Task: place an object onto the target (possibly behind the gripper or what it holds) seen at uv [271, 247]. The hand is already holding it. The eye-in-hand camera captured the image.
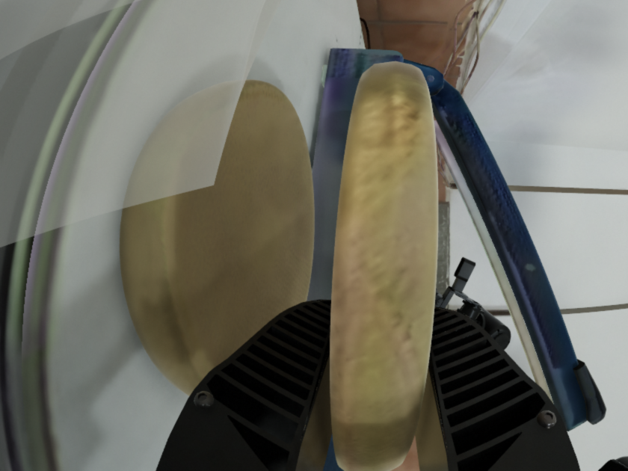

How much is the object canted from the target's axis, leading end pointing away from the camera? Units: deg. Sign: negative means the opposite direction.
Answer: -6
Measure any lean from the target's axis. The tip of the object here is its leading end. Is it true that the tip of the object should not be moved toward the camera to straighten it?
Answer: Yes
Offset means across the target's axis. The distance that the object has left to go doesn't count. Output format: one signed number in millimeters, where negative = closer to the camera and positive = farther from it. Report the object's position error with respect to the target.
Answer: -20
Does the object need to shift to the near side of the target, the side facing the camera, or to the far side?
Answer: far
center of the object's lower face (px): (357, 268)
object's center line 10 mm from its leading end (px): (384, 269)
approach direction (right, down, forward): [-0.99, -0.04, 0.10]
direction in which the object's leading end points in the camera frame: [-1.00, -0.06, 0.00]
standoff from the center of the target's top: 44 mm
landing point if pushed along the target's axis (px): (249, 257)
